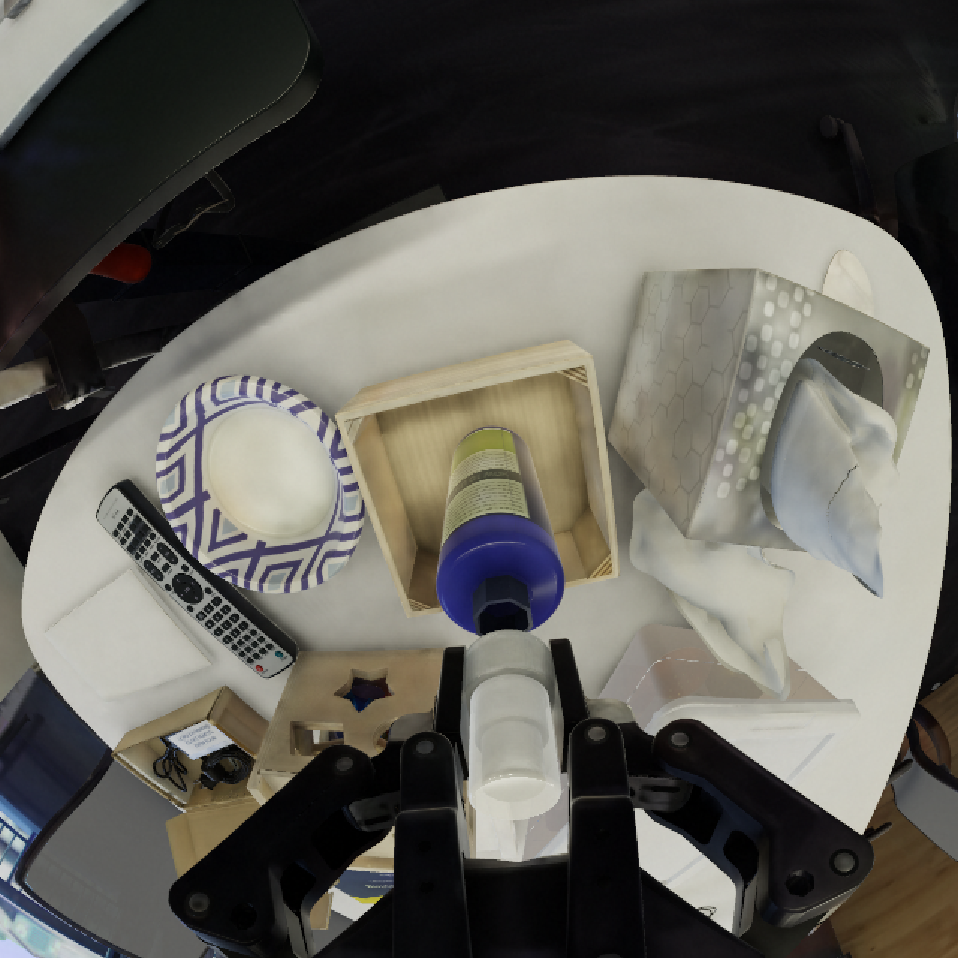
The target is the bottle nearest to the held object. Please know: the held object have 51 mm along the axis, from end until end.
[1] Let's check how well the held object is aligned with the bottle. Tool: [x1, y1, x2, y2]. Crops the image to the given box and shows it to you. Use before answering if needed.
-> [380, 510, 780, 910]
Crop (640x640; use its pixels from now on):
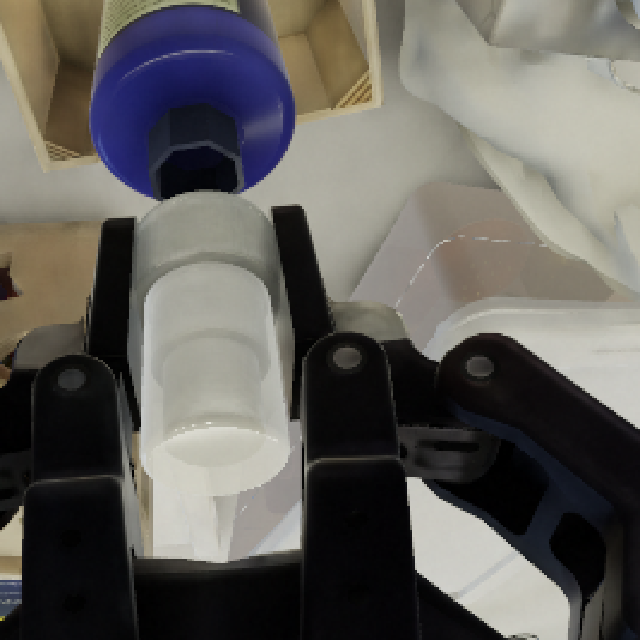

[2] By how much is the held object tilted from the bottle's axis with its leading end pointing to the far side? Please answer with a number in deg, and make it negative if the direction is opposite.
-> 4

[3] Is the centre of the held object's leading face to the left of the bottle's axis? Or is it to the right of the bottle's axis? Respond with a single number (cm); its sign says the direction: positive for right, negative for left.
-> 0.04

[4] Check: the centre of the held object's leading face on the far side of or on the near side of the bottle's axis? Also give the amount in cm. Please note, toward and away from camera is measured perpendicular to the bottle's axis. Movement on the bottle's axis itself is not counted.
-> Near side, 0.30 cm
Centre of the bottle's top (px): [197, 179]
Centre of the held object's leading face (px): [204, 246]
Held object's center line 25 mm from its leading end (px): [209, 338]
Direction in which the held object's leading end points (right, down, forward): [0.01, -0.32, 0.95]
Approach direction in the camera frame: [0.00, -0.39, 0.92]

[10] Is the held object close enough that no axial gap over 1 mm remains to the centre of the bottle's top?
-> No
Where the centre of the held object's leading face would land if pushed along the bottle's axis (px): [198, 168]
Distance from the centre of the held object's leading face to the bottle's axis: 0.30 cm
